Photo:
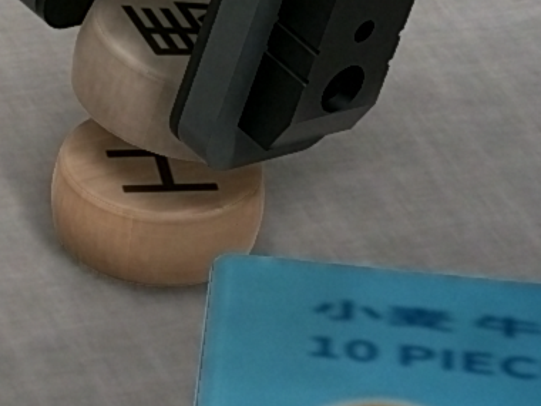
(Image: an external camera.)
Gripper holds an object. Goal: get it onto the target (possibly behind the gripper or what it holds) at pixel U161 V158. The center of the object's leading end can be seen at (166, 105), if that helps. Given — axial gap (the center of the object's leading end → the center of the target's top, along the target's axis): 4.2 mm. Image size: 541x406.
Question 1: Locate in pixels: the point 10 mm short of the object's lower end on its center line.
(190, 36)
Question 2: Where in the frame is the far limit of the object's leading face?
(170, 53)
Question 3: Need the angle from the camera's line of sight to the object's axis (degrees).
60 degrees
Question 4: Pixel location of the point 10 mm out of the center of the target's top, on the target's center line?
(168, 87)
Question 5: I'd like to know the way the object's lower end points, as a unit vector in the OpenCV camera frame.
[-0.27, 0.83, 0.49]
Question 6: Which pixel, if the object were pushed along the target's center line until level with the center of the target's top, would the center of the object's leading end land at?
(163, 134)
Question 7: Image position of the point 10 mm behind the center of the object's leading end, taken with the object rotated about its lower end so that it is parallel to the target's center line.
(173, 34)
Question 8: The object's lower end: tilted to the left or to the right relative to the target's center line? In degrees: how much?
left, 12 degrees
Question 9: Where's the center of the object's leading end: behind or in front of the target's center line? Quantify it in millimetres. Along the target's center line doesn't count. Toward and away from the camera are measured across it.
behind, 5.1 mm
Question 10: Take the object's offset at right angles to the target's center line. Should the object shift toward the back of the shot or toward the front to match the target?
Toward the front
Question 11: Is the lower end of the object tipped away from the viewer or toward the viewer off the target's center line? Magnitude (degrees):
toward, 2 degrees
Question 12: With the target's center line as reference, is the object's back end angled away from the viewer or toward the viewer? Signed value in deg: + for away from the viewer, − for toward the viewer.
+2
